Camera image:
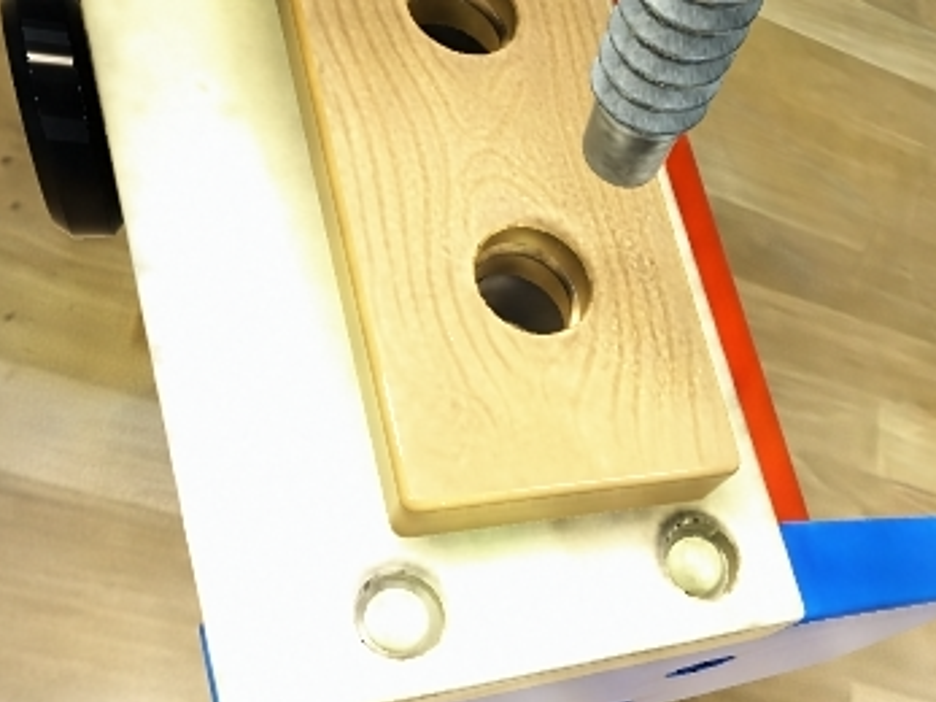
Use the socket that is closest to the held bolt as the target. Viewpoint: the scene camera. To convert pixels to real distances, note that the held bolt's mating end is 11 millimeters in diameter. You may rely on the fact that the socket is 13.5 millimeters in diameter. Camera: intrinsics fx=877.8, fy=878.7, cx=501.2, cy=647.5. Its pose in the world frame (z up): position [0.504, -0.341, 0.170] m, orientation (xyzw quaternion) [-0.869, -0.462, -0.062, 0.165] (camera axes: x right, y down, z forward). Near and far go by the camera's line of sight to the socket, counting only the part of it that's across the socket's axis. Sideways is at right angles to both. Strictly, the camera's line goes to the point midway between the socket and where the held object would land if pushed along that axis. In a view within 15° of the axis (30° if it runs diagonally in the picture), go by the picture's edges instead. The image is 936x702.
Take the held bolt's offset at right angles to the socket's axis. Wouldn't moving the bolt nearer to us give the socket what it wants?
Yes
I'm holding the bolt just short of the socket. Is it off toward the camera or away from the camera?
It's off away from the camera.
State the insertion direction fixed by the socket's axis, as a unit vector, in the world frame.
[0.00, 0.00, -1.00]
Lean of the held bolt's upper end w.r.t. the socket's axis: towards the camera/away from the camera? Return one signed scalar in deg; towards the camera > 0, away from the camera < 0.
-2.0
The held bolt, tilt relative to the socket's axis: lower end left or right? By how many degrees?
2.9° right
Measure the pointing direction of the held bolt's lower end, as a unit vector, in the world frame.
[0.06, 0.00, -1.00]
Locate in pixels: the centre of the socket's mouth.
[533, 278]
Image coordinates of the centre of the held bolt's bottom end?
[618, 157]
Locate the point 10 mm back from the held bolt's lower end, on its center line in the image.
[658, 68]
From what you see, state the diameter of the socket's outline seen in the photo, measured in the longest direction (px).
124
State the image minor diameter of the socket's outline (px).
100
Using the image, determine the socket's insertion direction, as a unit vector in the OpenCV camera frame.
[-0.26, 0.23, 0.94]
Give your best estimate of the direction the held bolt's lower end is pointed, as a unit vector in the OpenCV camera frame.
[-0.23, 0.28, 0.93]
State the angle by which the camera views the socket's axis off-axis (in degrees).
40.0
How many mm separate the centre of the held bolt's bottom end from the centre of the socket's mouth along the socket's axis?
12.4 mm
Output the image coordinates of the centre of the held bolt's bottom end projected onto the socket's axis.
[571, 199]
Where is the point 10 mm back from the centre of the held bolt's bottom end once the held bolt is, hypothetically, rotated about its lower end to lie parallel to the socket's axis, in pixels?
[661, 74]
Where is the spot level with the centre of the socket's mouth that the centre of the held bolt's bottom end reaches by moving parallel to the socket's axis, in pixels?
[576, 239]
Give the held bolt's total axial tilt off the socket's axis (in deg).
3.5
